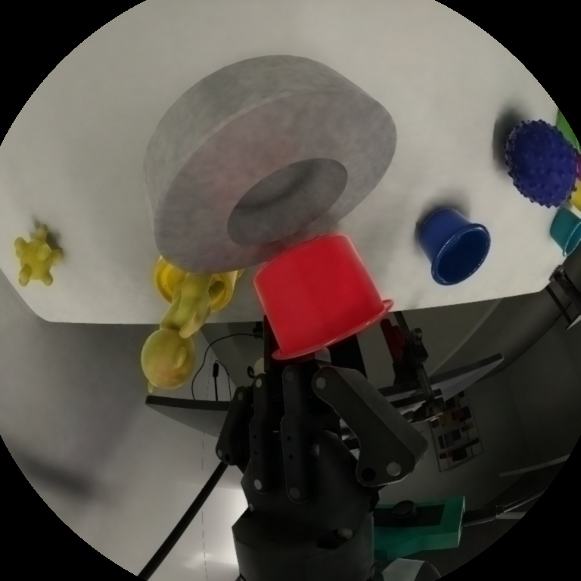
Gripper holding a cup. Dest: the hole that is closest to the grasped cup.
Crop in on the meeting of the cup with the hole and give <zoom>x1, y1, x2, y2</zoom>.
<zoom>190, 110, 440, 360</zoom>
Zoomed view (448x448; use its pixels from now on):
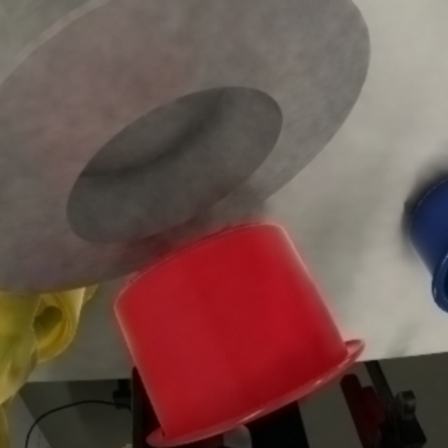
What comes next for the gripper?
Tilt the cup's rear end 4 deg right, pivoting on its leading end. Shift the cup 8.4 mm right and 26.9 mm towards the camera. Then guide it straight in.
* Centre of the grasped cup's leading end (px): [197, 265]
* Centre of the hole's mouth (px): [180, 176]
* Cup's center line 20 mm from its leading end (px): [225, 324]
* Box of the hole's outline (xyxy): [66, 86, 282, 243]
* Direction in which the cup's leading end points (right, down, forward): [-0.41, -0.90, 0.11]
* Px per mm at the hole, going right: 4.0
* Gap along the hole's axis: 15.5 mm
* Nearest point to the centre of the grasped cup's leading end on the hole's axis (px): [210, 225]
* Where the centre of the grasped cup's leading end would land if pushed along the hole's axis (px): [174, 224]
